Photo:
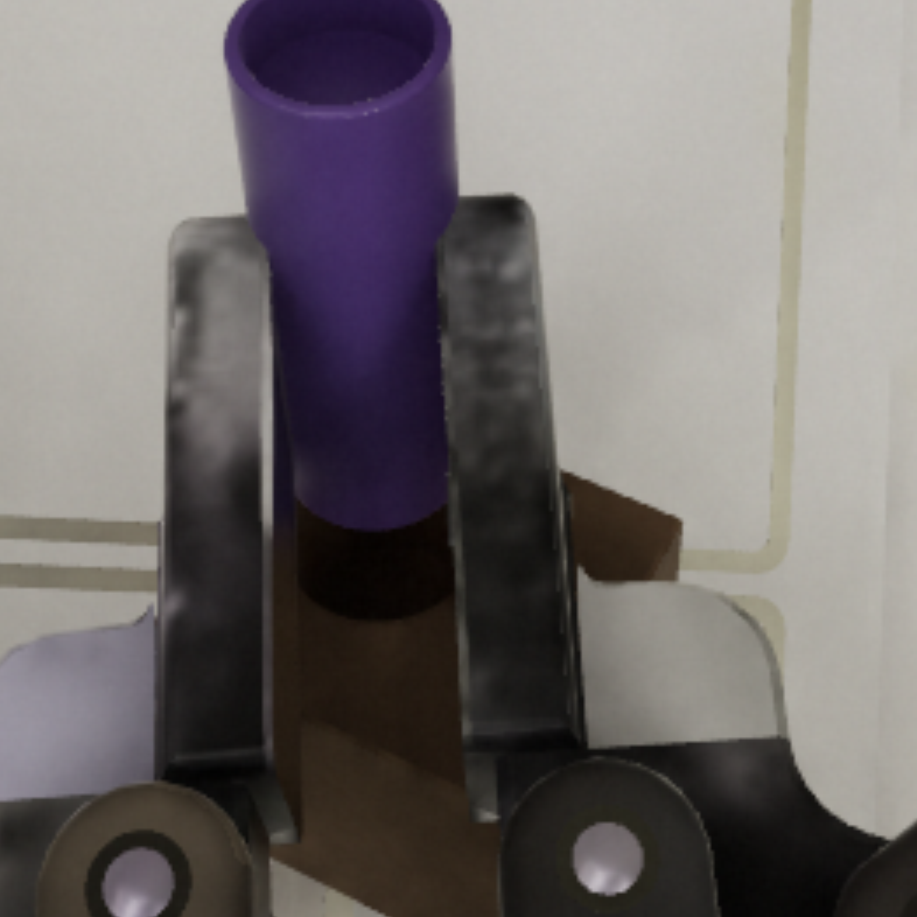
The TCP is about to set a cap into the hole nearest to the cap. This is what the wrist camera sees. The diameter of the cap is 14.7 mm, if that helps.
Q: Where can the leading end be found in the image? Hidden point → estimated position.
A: x=376, y=453
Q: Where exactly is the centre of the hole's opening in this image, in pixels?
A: x=381, y=536
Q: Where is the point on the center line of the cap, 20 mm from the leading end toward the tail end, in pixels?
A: x=361, y=286
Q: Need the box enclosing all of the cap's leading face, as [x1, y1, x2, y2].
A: [282, 379, 470, 532]
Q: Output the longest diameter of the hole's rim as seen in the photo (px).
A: 195
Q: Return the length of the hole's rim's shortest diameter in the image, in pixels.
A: 163
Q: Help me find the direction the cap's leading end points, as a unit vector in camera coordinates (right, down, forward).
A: [0.01, 0.68, 0.73]
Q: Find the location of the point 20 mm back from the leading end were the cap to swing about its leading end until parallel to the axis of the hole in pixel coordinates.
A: x=360, y=286
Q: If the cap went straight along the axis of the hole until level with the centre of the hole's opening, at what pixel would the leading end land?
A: x=383, y=530
